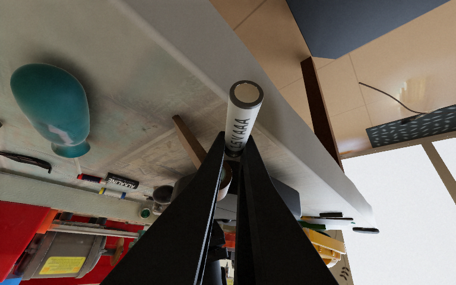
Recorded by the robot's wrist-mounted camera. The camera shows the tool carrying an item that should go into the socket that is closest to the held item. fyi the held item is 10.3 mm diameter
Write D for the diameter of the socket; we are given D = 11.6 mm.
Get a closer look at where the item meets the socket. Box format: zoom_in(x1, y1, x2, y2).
zoom_in(170, 80, 280, 190)
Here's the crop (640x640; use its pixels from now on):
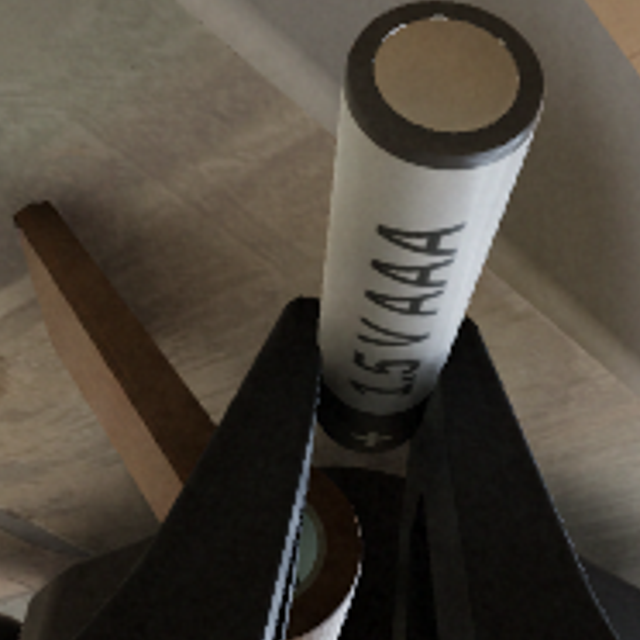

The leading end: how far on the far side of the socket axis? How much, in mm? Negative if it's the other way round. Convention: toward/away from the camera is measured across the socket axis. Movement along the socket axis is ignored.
7.1

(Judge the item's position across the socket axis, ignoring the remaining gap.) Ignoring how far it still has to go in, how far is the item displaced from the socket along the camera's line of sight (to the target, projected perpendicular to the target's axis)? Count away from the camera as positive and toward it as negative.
+7.1 mm

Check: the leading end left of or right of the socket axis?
right

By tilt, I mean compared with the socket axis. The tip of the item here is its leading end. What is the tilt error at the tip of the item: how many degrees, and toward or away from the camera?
5.6° away from the camera

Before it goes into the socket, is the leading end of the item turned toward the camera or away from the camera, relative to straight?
away

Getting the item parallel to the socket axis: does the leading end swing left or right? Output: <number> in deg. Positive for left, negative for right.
0.9
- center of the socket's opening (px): [262, 543]
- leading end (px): [367, 407]
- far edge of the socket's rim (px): [272, 493]
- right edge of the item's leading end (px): [421, 417]
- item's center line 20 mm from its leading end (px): [392, 302]
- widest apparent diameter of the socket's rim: 110 px
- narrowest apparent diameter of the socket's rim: 105 px
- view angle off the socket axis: 20.0 degrees
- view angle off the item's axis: 23.1 degrees
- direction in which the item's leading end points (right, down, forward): [-0.06, 0.42, 0.90]
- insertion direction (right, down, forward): [-0.09, 0.51, 0.86]
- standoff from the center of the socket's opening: 20.1 mm
